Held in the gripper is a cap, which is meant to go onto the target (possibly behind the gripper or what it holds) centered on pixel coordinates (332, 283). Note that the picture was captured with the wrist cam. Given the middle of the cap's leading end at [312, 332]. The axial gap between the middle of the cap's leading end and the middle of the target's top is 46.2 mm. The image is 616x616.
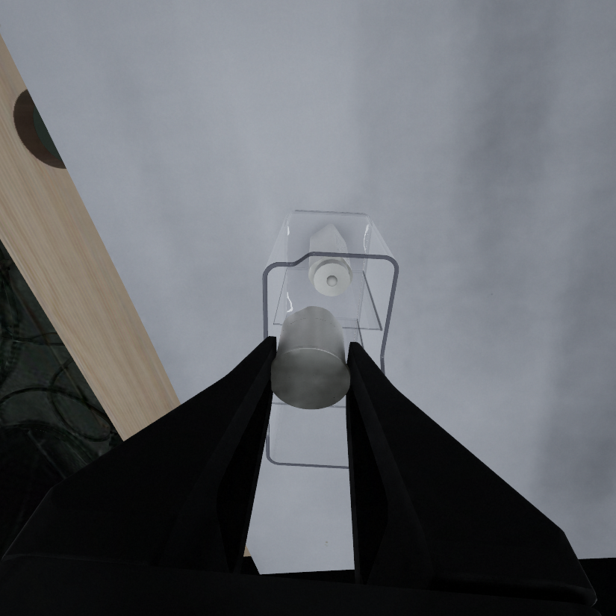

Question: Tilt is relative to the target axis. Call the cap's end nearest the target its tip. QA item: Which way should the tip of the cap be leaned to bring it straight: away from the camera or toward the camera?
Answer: The tip should be leaned 3° away from the camera.
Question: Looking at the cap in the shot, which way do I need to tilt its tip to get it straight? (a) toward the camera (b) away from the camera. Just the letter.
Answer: b
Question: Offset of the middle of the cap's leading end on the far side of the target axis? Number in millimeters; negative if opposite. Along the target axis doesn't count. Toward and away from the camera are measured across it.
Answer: -0.7
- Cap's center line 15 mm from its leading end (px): [310, 357]
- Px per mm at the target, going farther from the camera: 1.8
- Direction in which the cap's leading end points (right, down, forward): [0.05, -0.49, 0.87]
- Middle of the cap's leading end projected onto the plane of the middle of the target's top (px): [314, 282]
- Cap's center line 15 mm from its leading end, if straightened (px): [311, 356]
